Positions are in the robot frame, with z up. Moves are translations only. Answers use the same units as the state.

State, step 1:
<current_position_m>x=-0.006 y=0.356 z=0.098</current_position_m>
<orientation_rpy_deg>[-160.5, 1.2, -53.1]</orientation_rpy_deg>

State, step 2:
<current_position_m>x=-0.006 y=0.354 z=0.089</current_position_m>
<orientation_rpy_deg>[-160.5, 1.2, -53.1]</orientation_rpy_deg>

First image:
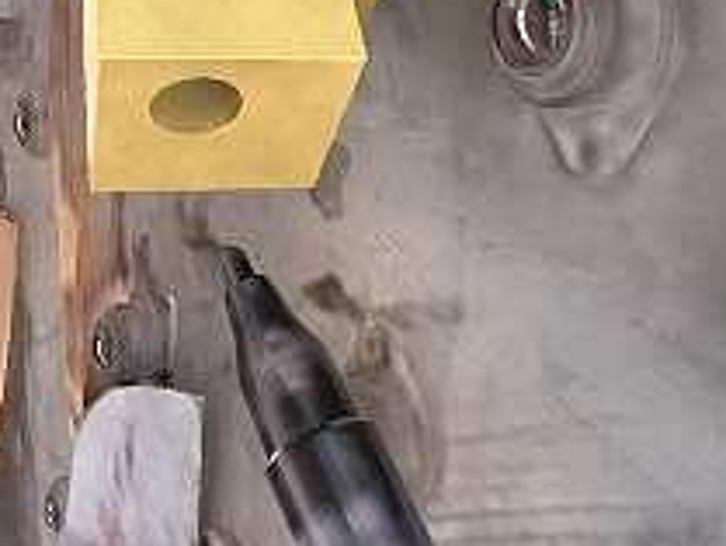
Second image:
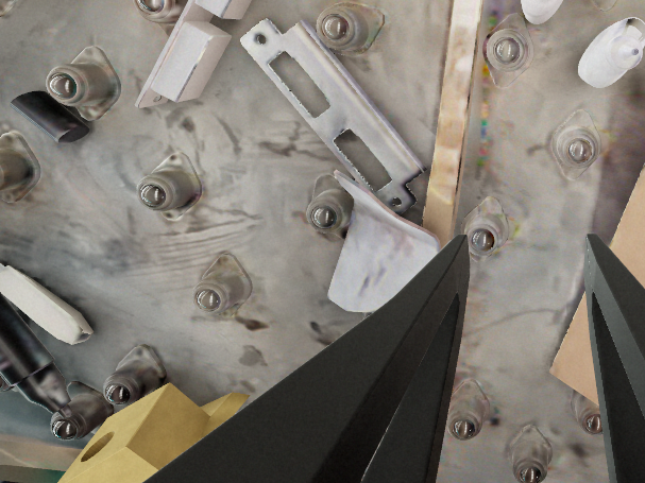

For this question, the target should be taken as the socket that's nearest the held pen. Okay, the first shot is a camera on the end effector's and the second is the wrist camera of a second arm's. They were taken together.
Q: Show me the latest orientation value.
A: [-160.5, 1.2, -53.1]
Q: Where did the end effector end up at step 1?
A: x=-0.006 y=0.356 z=0.098
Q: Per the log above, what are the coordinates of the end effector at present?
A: x=-0.006 y=0.354 z=0.089
